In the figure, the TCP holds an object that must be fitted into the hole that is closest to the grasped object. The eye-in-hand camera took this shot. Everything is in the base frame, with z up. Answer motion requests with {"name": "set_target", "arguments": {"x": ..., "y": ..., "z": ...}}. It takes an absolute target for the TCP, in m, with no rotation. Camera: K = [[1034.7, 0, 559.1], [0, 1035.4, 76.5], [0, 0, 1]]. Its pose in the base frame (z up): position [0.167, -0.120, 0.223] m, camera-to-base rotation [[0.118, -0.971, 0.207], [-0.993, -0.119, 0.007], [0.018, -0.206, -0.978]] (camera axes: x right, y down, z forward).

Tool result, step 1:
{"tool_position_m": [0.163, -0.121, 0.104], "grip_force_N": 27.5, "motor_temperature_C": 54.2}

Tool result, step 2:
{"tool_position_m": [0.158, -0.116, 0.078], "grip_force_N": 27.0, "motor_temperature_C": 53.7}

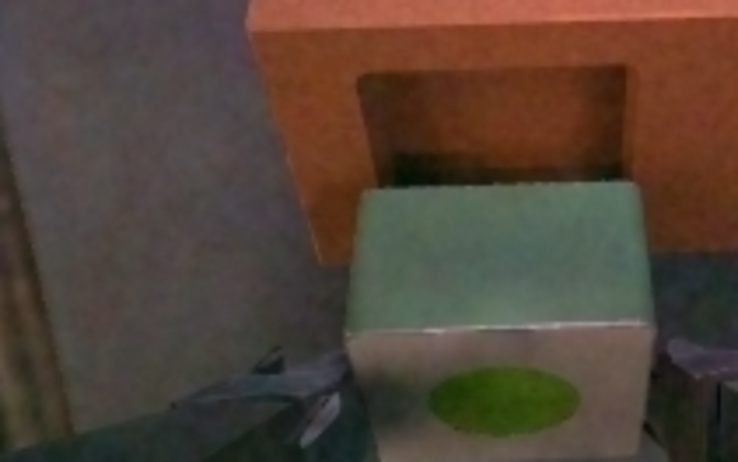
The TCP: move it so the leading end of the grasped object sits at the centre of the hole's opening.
{"name": "set_target", "arguments": {"x": 0.173, "y": -0.114, "z": 0.078}}
